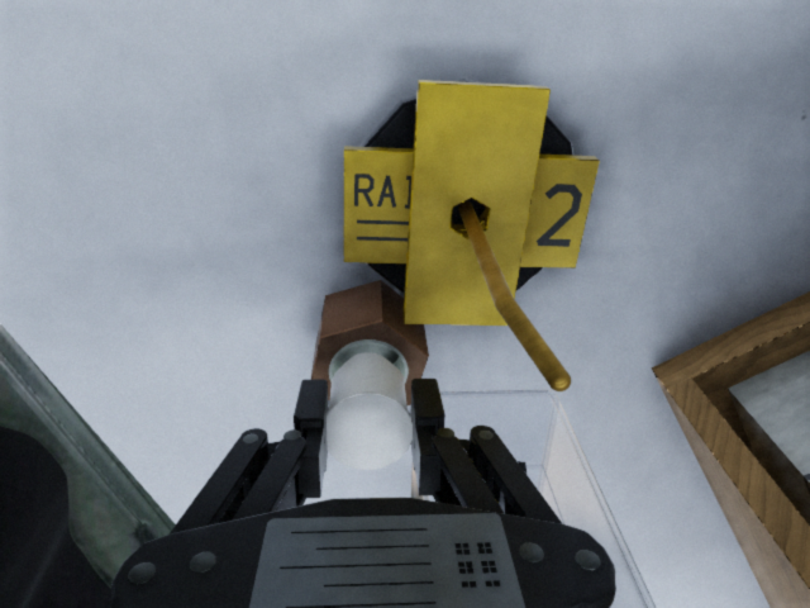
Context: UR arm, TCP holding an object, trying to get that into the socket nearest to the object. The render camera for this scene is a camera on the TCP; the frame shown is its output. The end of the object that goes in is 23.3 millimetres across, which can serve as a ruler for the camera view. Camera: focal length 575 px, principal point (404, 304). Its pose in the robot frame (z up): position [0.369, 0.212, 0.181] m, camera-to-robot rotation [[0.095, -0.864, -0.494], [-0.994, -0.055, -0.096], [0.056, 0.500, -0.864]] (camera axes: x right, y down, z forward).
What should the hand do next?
Tilt the object's back end 7° farther from the camera, pivoting on its leading end. Then guide it straight in.
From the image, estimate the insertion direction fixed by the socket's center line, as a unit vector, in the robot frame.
[0.00, 0.00, -1.00]
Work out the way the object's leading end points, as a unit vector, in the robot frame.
[-0.12, -0.01, -0.99]
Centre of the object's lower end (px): (368, 385)
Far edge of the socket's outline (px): (368, 401)
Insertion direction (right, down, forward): [-0.06, -0.50, 0.86]
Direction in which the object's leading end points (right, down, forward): [-0.06, -0.39, 0.92]
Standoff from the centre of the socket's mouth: 6.0 mm
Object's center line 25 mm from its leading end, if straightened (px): (368, 439)
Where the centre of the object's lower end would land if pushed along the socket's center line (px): (368, 373)
